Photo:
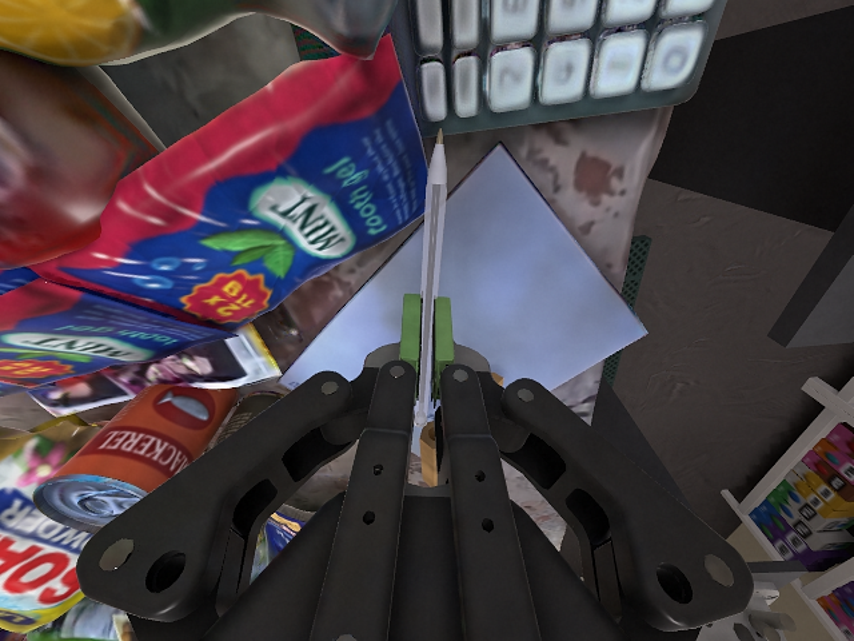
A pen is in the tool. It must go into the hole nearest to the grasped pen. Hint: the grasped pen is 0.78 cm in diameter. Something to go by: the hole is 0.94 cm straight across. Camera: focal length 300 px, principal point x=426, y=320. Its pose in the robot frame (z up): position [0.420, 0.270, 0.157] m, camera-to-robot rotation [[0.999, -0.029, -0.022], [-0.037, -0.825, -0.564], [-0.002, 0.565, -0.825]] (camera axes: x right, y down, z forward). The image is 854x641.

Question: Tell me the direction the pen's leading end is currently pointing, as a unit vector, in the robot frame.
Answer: [-0.09, -1.00, 0.00]
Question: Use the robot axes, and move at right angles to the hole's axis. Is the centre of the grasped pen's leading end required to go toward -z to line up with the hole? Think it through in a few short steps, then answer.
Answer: Move to the right ≈ 8.9 mm, along [1.00, 0.00, -0.04]
Move further from the camera ≈ -4.7 mm, along [-0.04, 0.00, -1.00]
z: 8.9 × -0.04 + -4.7 × -1.0 = 4.3 mm
=> no
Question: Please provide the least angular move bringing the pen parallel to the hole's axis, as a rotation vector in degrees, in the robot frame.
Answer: [0, 0, 5]
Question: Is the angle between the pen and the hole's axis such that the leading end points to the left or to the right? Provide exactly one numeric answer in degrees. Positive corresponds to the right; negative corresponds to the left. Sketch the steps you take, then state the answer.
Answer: Leading end at x=420, y=422
50 mm back along its center line: x=424, y=355
If it were straight, that would be at x=415, y=355
The difference has a component of 9.9 px to the right
At about 2.12 px/mm, that's 9.9 / 2.12 = 4.7 mm
Its tail end leans asin(4.7 / 50) = 5° that way, so its leading end points to the left
=> -5
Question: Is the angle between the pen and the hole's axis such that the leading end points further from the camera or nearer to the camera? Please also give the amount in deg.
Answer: 0°
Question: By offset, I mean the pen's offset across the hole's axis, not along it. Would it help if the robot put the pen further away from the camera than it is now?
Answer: No
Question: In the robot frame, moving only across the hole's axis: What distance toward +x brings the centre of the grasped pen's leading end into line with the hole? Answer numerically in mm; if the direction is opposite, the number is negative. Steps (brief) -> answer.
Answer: Move to the right ≈ 8.9 mm, along [1.00, 0.00, -0.04]
Move further from the camera ≈ -4.7 mm, along [-0.04, 0.00, -1.00]
x: 8.9 × 1.0 + -4.7 × -0.04 = 9.1 mm
=> +9.1
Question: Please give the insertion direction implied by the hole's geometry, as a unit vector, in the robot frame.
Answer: [0.00, -1.00, 0.00]
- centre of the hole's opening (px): x=436, y=433
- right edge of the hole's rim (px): x=445, y=432
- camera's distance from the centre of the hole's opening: 18.0 cm
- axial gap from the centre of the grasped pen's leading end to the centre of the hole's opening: 4.2 mm
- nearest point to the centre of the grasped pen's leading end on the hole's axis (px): x=436, y=428
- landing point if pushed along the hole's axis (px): x=420, y=427
